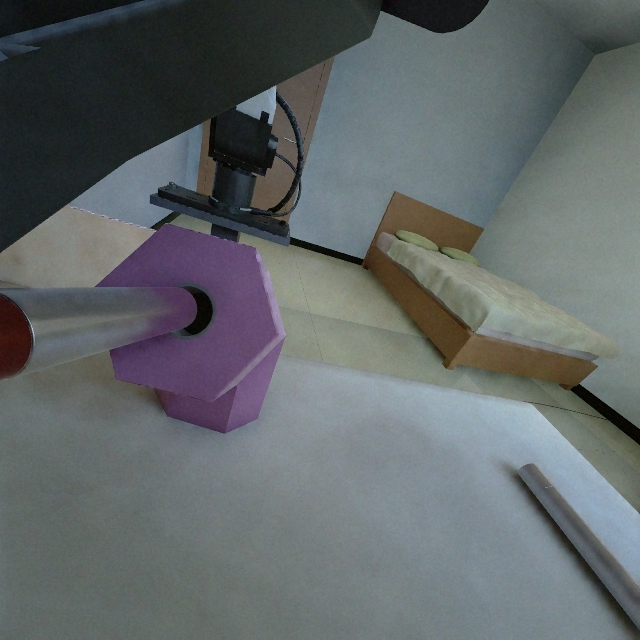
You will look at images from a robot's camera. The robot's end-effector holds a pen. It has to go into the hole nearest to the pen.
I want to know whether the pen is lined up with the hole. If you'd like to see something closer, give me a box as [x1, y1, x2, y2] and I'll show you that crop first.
[0, 190, 260, 450]
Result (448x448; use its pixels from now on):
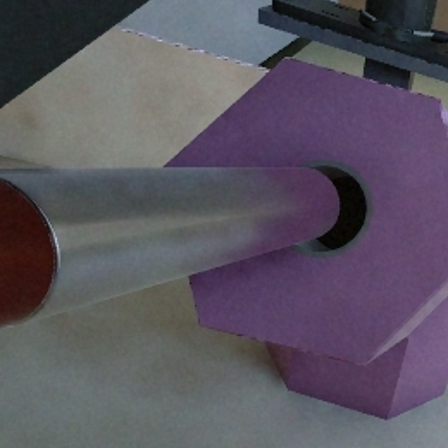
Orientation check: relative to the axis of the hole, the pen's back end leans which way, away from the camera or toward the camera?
Away
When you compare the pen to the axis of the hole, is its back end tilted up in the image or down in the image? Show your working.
Leading end at x=306, y=203
30 mm back along its center line: x=129, y=229
If it were straight, that would be at x=154, y=167
The difference has a component of 66.0 px down in the image
At about 10.64 px/mm, that's 66.0 / 10.64 = 6.2 mm
Its back end leans asin(6.2 / 30) = 12° that way, so its leading end points up in the image
So: Down
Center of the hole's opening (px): x=322, y=208
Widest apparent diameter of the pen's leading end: 74 px
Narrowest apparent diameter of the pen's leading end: 68 px
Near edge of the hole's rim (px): x=365, y=218
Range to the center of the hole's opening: 8.7 cm
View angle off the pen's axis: 30°
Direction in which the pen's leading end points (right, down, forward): [0.02, -0.13, 0.99]
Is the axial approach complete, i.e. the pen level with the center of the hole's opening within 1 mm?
No
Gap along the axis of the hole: 5.1 mm
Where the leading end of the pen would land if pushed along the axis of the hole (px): x=320, y=206
